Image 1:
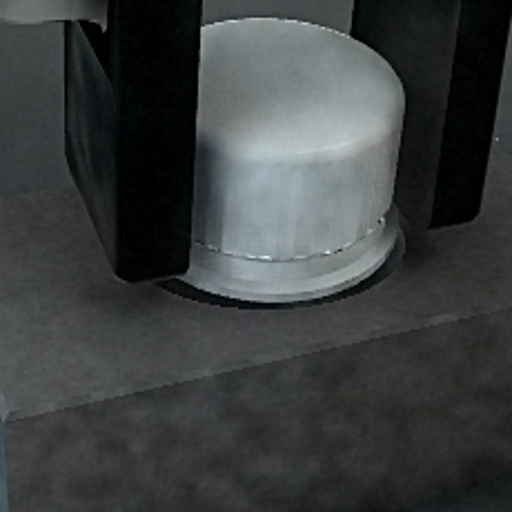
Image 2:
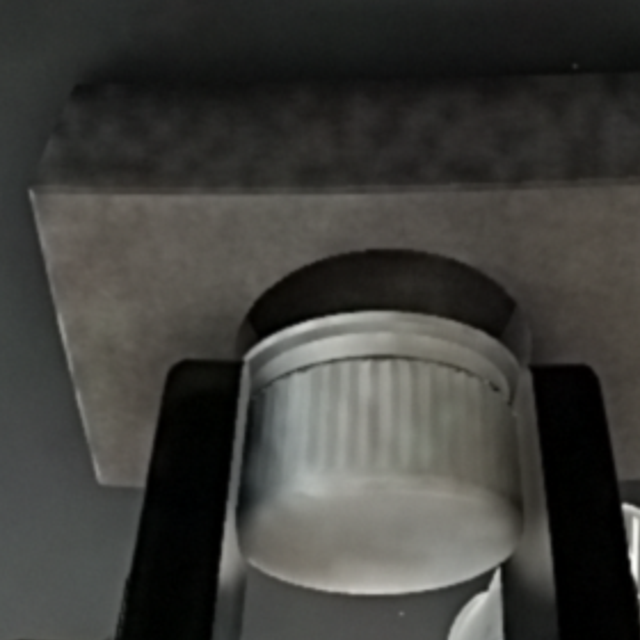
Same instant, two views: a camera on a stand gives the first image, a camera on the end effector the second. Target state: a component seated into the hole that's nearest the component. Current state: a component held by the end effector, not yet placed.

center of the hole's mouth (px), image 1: [266, 238]
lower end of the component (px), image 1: [264, 215]
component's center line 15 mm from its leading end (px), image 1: [275, 90]
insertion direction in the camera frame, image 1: [-0.01, 0.97, 0.25]
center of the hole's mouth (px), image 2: [382, 364]
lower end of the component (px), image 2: [377, 390]
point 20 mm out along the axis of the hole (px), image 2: [385, 530]
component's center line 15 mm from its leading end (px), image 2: [376, 534]
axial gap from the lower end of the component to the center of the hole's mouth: 3.0 mm
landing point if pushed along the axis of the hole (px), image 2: [377, 368]
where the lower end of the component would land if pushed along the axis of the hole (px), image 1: [263, 242]

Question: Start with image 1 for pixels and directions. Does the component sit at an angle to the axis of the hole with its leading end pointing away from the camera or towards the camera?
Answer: away

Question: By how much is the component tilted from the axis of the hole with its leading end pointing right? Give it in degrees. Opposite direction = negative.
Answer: -4

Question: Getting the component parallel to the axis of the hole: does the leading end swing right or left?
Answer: right
